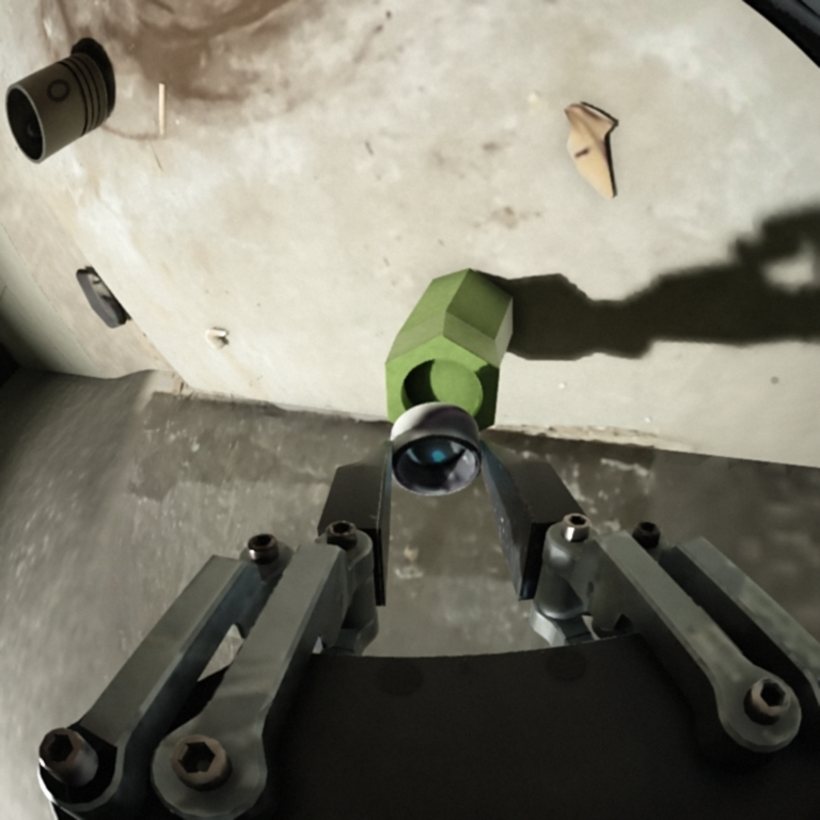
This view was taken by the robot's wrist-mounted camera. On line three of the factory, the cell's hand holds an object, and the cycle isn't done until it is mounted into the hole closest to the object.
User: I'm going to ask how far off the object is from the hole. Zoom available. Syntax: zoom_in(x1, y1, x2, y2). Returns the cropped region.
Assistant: zoom_in(300, 310, 510, 520)
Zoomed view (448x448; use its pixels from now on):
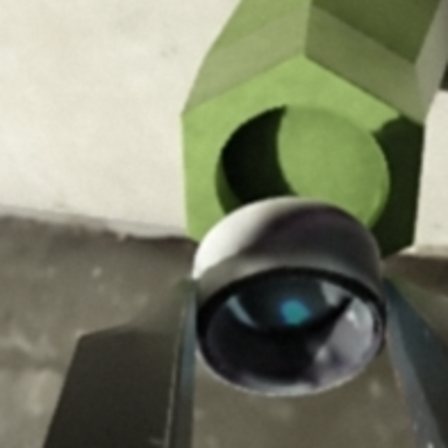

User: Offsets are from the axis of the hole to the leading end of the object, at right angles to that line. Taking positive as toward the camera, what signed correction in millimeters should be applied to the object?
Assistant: +5.1 mm

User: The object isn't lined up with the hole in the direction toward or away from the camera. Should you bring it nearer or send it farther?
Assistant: Nearer

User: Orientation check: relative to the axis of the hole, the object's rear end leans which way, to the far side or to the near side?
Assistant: far side

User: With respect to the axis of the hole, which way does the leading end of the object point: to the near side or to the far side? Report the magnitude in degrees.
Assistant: 11 degrees to the near side

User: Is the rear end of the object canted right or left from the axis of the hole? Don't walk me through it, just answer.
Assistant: right

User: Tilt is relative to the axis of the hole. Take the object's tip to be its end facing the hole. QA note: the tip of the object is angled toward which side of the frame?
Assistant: Left

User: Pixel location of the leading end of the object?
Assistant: (287, 264)

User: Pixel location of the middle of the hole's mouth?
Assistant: (301, 184)

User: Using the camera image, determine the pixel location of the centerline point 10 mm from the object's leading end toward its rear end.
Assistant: (290, 310)

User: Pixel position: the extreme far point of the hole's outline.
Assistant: (293, 256)

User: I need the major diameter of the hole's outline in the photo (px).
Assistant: 174

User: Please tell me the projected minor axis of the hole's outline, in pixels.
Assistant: 151

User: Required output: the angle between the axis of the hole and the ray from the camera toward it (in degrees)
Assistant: 29

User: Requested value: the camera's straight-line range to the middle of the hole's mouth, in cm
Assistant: 15.4 cm

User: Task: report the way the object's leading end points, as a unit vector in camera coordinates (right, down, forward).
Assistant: [-0.01, -0.67, 0.74]

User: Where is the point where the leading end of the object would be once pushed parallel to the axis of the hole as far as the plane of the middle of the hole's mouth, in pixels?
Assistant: (293, 208)

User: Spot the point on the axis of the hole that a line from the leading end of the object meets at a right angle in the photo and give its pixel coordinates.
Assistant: (296, 238)
